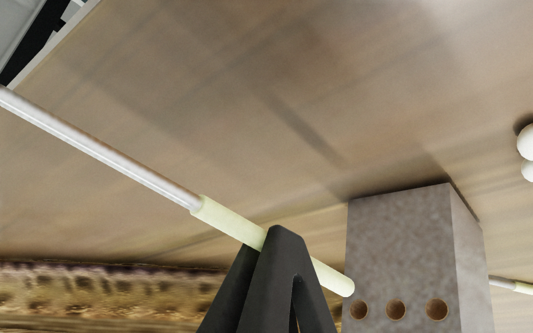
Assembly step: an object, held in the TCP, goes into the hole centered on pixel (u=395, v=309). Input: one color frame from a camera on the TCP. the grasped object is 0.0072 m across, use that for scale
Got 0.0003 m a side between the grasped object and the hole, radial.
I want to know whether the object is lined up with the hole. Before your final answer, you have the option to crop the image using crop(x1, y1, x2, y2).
crop(280, 203, 410, 333)
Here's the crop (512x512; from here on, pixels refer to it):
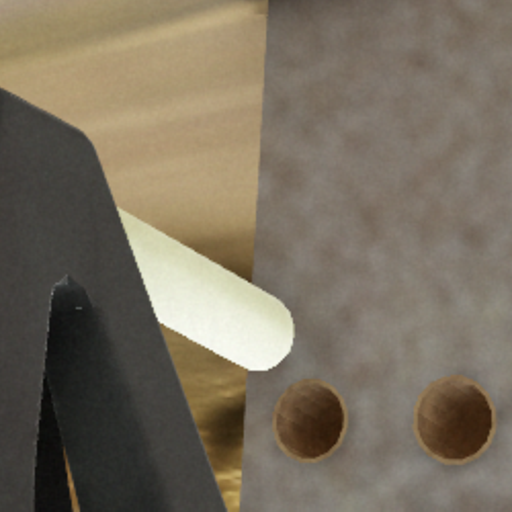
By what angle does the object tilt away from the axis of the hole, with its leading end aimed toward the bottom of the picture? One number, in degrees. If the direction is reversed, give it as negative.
0
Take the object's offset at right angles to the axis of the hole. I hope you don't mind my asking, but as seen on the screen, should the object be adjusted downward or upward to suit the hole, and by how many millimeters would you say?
Downward, 4.2 mm
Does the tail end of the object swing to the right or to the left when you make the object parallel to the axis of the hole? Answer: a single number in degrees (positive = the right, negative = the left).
+2
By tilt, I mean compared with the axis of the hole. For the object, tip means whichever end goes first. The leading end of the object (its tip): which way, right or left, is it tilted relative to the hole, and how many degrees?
Right, 2°
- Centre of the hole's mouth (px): [453, 419]
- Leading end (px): [270, 338]
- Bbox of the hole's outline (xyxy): [417, 380, 491, 459]
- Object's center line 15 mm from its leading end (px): [188, 292]
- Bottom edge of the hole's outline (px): [461, 459]
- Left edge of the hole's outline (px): [417, 427]
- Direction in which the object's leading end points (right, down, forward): [0.63, 0.47, 0.62]
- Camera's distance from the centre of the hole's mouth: 18.2 cm
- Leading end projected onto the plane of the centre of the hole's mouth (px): [364, 397]
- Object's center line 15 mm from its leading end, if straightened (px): [193, 290]
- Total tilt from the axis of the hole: 2°
